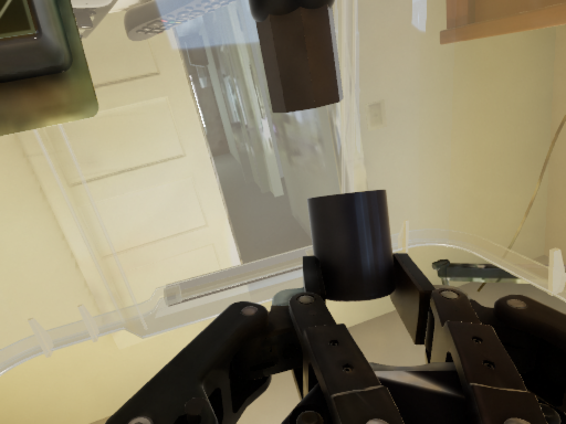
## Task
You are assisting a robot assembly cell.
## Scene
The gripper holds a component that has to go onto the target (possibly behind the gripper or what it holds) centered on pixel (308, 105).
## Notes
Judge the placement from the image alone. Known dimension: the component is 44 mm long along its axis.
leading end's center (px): (345, 194)
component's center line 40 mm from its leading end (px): (355, 284)
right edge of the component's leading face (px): (385, 189)
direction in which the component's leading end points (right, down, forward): [-0.11, -0.99, -0.01]
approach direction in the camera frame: [-0.18, -0.92, -0.35]
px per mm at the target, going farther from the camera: 0.3
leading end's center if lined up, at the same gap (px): (323, 199)
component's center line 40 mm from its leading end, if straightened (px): (356, 272)
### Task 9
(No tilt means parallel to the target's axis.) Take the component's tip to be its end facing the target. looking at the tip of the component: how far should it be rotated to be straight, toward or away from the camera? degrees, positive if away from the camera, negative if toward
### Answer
-20°
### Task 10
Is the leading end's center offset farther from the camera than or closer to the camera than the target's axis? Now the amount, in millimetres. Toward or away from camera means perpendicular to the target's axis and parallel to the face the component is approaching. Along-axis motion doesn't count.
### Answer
Hard to tell from this view: somewhere between 13.0 mm closer and 5.0 mm farther. I'd look again from closer, or from another side.
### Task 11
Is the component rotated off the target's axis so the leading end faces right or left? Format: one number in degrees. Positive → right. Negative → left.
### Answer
2
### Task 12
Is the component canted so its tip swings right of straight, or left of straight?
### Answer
Right
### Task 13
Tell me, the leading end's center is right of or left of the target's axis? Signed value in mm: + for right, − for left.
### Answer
10.1
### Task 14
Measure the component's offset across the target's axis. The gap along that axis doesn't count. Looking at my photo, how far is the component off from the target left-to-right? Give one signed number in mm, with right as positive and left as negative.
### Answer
+10.1 mm
